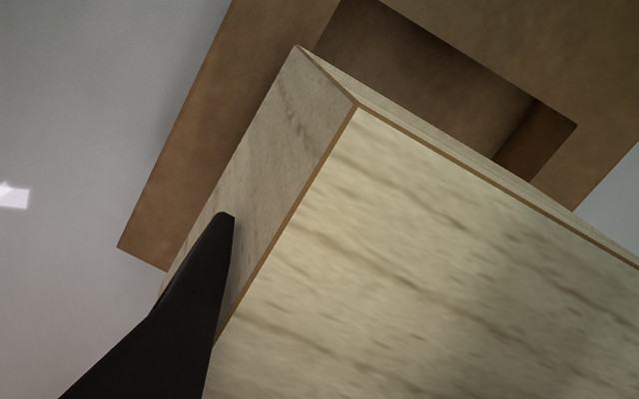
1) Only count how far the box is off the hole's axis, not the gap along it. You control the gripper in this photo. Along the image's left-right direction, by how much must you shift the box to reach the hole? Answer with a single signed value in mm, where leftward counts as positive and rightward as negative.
-15.4 mm

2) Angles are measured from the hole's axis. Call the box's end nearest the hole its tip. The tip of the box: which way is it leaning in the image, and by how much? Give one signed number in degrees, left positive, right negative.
13°

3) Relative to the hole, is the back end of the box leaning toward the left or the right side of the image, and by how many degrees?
Toward the right side, 13 degrees

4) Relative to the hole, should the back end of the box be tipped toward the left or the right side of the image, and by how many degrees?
Toward the left side, 13 degrees

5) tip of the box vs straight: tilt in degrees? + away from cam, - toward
+7°

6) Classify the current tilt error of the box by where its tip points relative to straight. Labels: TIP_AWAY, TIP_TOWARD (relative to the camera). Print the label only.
TIP_AWAY

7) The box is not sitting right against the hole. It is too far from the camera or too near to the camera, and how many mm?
Too far from the camera, by 10.4 mm.
